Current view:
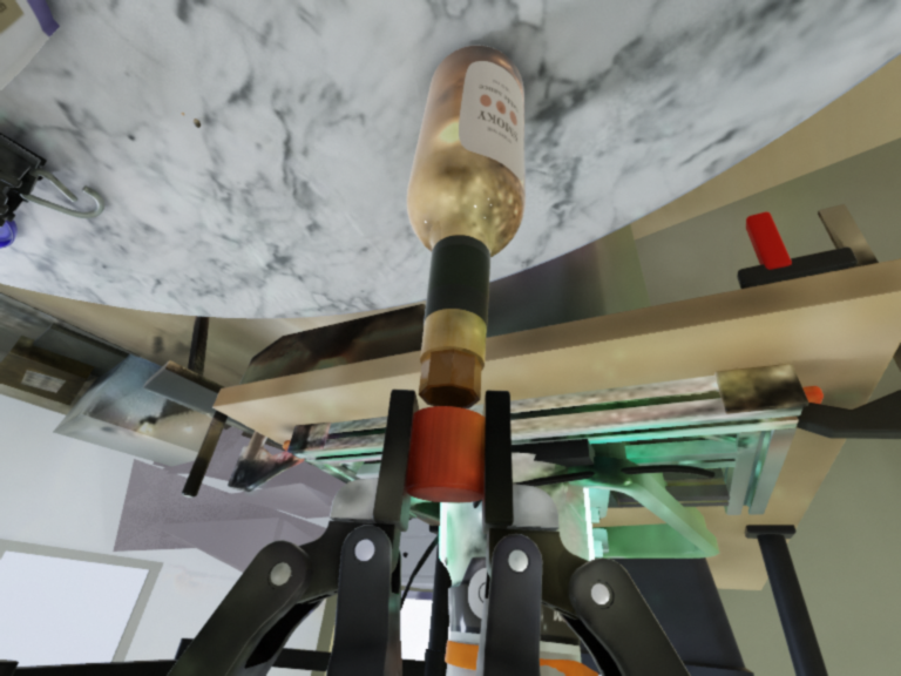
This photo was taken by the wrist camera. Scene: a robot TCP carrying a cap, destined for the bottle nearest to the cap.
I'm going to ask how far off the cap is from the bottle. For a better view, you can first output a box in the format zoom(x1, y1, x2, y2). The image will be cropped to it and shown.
zoom(350, 350, 550, 550)
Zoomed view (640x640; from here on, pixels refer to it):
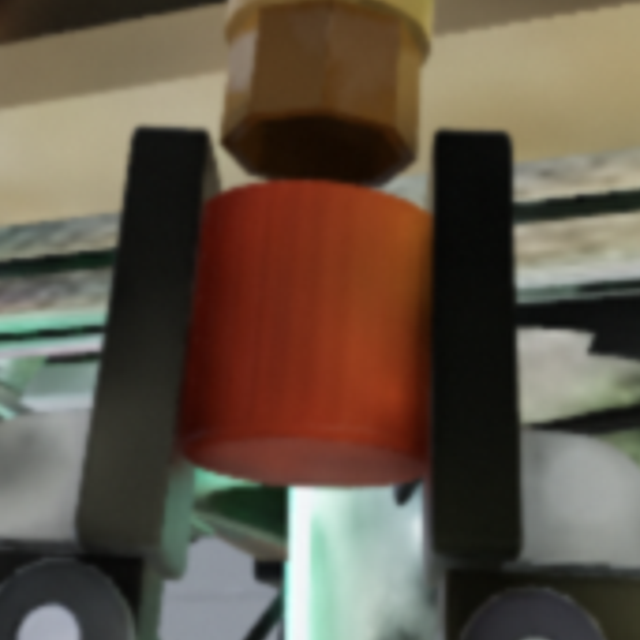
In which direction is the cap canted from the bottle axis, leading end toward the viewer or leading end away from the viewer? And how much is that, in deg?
1° toward
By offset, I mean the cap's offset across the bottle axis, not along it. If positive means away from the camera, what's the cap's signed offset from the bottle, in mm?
+2.1 mm
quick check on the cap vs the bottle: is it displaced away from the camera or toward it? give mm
away from the camera, 2.1 mm
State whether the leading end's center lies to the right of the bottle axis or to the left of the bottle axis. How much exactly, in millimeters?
0.8 mm right
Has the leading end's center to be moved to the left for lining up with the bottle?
Yes
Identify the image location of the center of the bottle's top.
[319, 152]
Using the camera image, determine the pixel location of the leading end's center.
[322, 227]
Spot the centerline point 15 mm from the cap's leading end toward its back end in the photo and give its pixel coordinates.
[310, 388]
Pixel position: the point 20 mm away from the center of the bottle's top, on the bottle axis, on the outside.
[302, 360]
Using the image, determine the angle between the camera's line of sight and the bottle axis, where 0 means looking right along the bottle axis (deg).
65
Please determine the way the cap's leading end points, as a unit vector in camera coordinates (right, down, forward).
[0.07, -0.85, 0.53]
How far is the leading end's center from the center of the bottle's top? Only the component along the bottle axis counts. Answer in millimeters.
6.7 mm
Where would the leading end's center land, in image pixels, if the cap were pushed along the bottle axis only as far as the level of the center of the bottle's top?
[327, 162]
